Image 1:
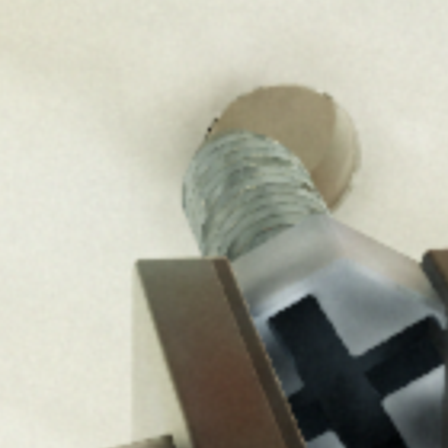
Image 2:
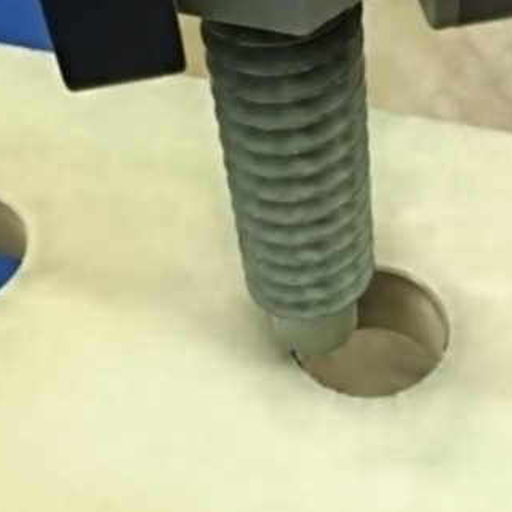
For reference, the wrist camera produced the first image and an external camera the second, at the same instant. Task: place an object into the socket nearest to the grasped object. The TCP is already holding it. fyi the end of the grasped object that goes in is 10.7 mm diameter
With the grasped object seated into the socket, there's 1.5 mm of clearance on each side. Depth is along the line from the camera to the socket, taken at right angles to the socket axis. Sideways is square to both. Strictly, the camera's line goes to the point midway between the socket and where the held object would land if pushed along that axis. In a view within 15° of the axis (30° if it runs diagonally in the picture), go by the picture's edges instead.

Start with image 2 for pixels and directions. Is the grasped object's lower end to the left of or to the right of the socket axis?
Left

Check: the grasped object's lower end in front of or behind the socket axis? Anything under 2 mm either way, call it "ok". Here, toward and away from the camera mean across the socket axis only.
ok

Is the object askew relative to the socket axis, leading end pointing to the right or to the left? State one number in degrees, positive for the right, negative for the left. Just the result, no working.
1

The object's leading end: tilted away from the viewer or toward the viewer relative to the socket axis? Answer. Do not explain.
Toward

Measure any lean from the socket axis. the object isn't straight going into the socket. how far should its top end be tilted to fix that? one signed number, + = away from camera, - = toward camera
-2°
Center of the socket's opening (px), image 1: (280, 160)
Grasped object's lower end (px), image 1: (231, 165)
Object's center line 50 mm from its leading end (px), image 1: (339, 386)
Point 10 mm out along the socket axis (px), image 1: (300, 199)
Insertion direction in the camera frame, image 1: [-0.04, -0.36, 0.93]
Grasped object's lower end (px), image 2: (316, 325)
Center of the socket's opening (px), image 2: (368, 329)
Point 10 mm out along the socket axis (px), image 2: (366, 262)
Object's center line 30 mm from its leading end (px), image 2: (287, 70)
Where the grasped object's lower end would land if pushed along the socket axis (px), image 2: (317, 336)
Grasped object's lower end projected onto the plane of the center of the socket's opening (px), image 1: (228, 158)
